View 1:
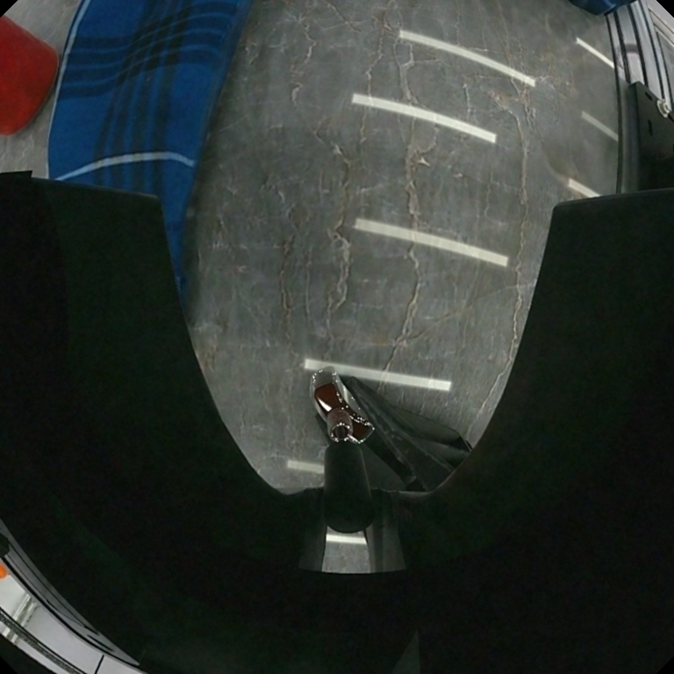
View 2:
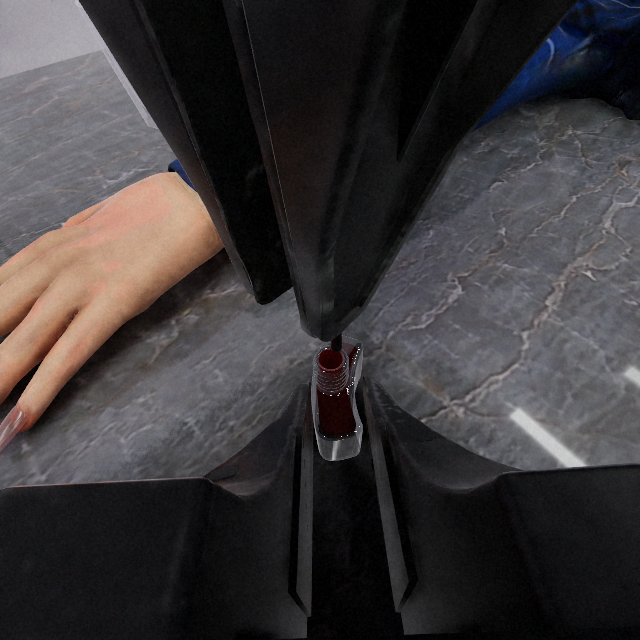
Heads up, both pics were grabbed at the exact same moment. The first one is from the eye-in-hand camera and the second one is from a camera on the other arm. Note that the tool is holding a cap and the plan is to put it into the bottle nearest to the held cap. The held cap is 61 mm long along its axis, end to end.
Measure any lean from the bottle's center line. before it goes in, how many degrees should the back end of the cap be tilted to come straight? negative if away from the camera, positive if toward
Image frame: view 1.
-4°
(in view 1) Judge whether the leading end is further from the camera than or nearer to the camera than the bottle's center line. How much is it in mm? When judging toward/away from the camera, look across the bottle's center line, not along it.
Nearer, 3.2 mm
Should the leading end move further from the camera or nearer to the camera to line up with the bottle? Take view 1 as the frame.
Further
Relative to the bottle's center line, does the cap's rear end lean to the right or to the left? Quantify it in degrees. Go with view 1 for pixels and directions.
Right, 1°
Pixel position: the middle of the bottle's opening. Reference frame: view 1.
[340, 432]
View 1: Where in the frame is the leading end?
[339, 428]
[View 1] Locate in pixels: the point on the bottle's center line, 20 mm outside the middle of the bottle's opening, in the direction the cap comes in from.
[341, 457]
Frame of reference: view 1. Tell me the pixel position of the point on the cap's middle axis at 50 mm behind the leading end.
[346, 495]
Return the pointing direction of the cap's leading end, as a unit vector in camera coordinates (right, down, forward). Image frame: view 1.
[-0.04, -0.18, 0.98]
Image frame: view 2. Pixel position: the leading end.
[336, 348]
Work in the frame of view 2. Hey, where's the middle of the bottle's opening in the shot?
[330, 358]
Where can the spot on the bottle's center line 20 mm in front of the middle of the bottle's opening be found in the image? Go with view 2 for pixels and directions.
[326, 321]
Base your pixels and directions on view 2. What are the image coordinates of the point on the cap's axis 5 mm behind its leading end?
[336, 339]
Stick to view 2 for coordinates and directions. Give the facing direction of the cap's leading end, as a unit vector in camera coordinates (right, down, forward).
[0.01, 0.63, 0.78]
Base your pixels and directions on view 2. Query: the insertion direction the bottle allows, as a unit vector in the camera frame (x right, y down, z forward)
[0.08, 0.60, 0.80]
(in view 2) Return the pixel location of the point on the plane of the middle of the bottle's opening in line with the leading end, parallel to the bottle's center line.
[336, 351]
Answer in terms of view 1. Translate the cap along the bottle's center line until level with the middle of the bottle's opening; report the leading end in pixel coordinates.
[339, 426]
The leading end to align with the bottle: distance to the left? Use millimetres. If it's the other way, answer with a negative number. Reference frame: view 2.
2.1
